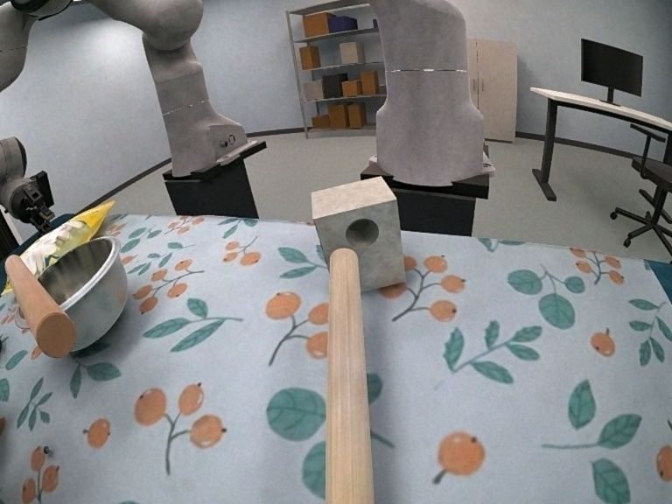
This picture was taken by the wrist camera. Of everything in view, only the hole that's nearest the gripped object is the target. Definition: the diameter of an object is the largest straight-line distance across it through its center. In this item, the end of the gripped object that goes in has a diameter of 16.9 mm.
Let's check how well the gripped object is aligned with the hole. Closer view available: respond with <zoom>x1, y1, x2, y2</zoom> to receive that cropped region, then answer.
<zoom>240, 190, 400, 350</zoom>
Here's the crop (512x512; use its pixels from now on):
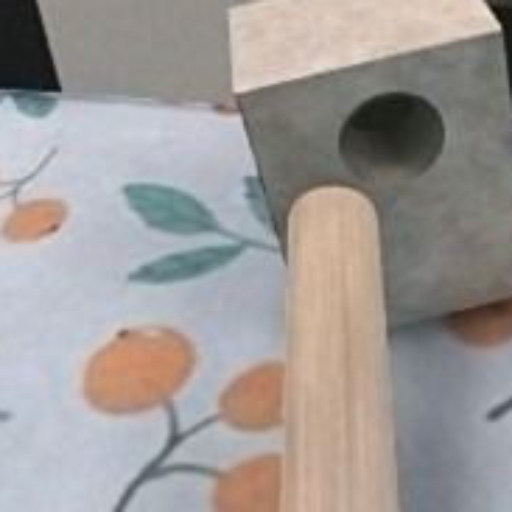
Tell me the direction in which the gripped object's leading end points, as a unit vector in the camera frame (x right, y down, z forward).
[0.00, -0.62, 0.79]
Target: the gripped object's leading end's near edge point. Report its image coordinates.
(321, 184)
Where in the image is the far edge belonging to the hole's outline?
(403, 183)
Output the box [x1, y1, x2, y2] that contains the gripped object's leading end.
[289, 183, 376, 251]
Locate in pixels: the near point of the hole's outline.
(380, 93)
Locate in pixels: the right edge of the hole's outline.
(444, 125)
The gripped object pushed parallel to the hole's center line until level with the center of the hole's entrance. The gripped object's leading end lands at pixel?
(323, 173)
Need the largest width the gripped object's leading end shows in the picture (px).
88 px
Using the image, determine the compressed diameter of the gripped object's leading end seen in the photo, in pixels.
68 px
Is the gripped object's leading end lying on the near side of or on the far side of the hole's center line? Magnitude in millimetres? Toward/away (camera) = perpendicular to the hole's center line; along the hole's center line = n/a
far side, 3.3 mm
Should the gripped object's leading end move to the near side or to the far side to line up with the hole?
near side
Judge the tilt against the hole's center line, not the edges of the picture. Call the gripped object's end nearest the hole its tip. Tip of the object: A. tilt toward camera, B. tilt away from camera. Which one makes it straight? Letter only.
B
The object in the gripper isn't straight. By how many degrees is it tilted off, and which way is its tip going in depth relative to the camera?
3°, tip toward the camera
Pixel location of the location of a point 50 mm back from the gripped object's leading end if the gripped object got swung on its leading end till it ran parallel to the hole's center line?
(372, 407)
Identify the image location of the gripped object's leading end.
(332, 218)
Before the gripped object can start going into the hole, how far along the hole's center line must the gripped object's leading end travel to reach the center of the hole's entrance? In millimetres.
16.4 mm
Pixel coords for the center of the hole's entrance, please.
(392, 140)
